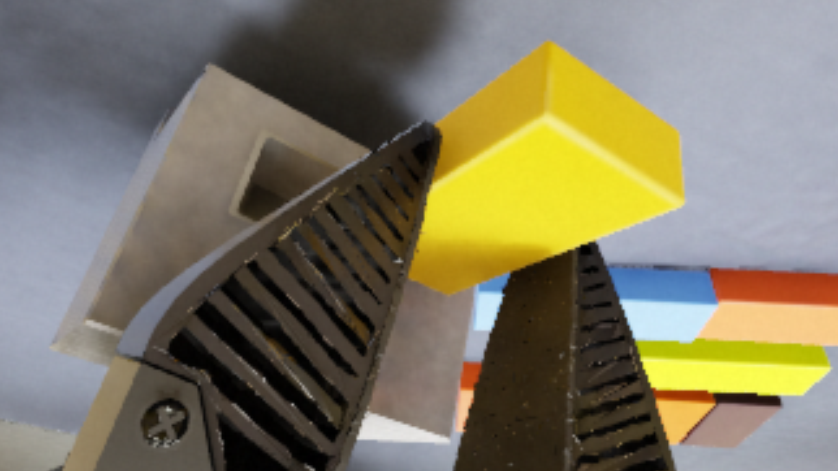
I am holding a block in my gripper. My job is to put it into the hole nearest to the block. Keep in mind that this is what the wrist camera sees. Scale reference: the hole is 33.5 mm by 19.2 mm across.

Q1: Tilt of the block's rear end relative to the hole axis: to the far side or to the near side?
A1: far side
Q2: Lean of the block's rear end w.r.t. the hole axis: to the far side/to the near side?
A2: far side
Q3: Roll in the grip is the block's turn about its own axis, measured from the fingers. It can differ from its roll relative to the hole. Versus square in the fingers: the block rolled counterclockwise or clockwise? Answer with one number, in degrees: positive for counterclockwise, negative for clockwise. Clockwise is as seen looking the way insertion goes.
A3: 1
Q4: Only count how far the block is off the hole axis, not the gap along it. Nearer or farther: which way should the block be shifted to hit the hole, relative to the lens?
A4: Nearer
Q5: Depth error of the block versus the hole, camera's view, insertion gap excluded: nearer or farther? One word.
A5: farther
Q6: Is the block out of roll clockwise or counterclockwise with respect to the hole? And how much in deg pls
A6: 0°
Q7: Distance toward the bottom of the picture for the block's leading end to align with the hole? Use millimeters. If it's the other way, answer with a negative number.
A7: -14.6
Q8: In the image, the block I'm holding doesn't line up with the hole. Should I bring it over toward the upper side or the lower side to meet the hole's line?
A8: upper
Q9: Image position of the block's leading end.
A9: (399, 242)
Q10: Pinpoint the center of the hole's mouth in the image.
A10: (321, 205)
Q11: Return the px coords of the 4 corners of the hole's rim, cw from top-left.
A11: (267, 135), (392, 199), (373, 273), (236, 212)
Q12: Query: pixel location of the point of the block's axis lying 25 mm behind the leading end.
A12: (474, 201)
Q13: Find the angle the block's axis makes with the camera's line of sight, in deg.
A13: 38
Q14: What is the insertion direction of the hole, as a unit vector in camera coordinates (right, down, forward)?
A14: [-0.57, 0.31, 0.76]
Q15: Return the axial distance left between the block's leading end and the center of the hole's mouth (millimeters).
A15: 13.2
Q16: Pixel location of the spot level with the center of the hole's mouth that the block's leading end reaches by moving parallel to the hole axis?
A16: (367, 255)
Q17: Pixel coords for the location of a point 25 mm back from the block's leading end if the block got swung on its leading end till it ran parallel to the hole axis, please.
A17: (476, 211)
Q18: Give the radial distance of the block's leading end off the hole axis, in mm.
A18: 15.5
